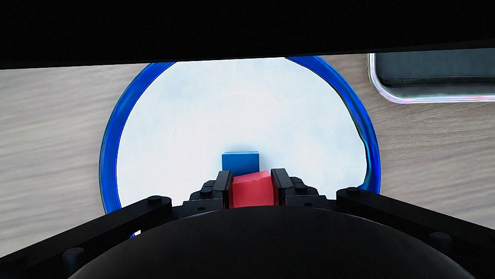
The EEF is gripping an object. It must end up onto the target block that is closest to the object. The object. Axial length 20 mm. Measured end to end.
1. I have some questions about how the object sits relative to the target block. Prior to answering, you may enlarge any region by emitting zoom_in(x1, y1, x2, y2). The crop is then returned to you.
zoom_in(180, 130, 320, 270)
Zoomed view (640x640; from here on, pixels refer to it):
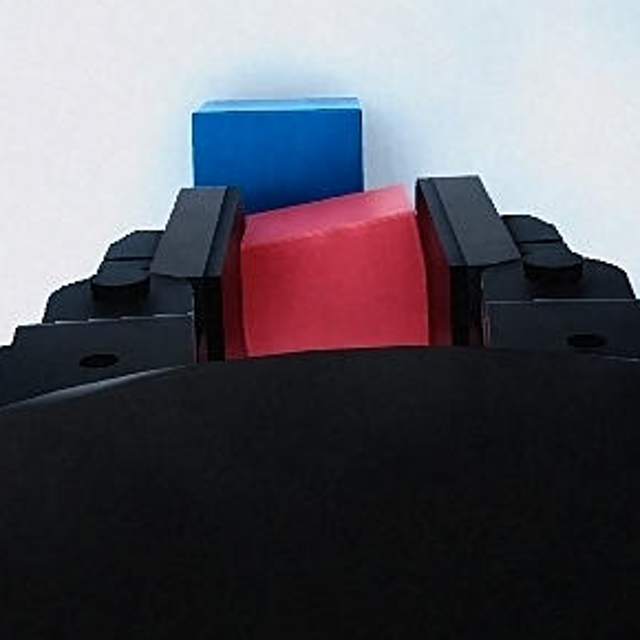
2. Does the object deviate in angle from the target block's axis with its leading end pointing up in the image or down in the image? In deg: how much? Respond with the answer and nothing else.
up, 1°
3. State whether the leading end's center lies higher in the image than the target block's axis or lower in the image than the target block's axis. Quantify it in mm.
lower, 10.0 mm
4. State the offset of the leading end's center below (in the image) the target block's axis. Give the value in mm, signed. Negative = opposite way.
10.0
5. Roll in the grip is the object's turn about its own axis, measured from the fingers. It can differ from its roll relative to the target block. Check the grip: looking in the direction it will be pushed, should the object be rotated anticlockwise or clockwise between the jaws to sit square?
It should be rotated clockwise between the jaws.
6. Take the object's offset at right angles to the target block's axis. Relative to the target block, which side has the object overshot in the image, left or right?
Right
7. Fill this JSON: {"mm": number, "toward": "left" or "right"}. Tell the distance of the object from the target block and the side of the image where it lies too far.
{"mm": 7.0, "toward": "right"}
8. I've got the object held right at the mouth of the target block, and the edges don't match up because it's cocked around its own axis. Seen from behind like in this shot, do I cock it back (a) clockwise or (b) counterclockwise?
a
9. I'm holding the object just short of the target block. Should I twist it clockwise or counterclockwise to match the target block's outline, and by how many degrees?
Clockwise, 10 degrees.
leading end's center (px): [337, 281]
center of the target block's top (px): [278, 196]
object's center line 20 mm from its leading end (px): [338, 321]
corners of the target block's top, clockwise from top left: [189, 111], [362, 107], [366, 280], [194, 284]
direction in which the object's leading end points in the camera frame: [0.01, -0.06, 1.00]
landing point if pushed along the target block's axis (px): [337, 281]
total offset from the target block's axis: 12.3 mm
